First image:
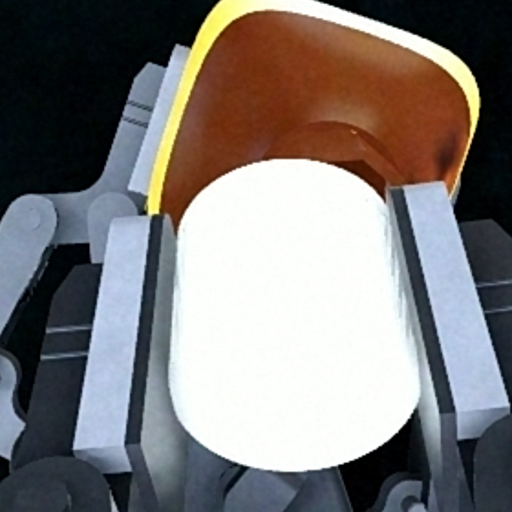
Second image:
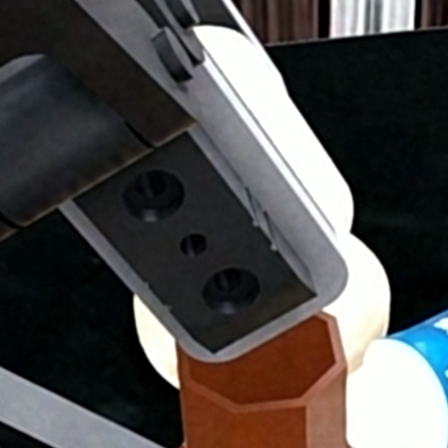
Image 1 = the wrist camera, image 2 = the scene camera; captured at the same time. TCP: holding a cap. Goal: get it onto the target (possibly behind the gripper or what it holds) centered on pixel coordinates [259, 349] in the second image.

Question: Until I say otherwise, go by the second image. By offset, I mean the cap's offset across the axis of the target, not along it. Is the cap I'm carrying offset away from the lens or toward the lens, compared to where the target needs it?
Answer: It's offset away from the lens.

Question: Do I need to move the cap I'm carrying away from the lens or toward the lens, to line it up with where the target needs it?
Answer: I need to move it toward the lens.

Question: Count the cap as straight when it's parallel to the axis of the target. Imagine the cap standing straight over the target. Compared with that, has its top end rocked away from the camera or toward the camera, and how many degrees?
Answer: Toward the camera, 2 degrees.

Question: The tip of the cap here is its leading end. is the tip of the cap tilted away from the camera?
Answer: yes

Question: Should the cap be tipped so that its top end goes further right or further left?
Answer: right
